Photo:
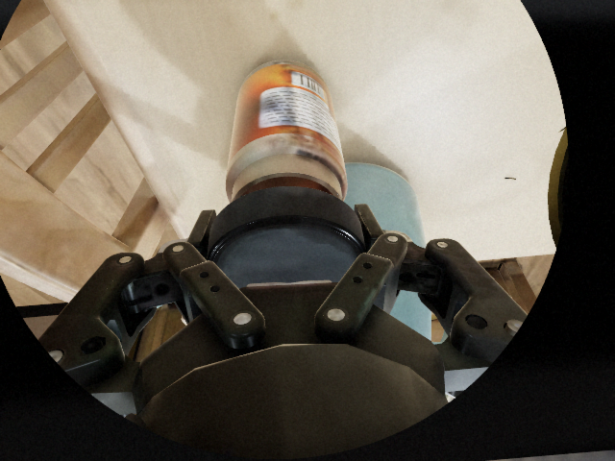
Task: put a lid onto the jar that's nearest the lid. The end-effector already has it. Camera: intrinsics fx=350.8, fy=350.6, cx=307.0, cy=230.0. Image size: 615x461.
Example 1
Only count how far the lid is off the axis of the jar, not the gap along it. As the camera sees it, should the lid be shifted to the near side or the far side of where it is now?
the far side

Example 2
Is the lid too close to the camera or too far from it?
Too close

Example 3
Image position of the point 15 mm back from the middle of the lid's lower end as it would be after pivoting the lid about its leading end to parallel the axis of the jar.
[287, 266]

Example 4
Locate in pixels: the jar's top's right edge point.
[344, 215]

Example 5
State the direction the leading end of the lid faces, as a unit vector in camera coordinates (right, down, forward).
[-0.07, -0.76, 0.64]

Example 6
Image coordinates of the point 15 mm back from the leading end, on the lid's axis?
[288, 266]

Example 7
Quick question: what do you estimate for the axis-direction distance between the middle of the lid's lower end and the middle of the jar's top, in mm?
31.0 mm

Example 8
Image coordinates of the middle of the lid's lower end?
[287, 241]

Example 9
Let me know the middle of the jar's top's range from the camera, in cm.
20.5 cm

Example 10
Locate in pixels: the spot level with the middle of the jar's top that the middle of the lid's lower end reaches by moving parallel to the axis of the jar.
[286, 197]

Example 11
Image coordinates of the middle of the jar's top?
[287, 216]
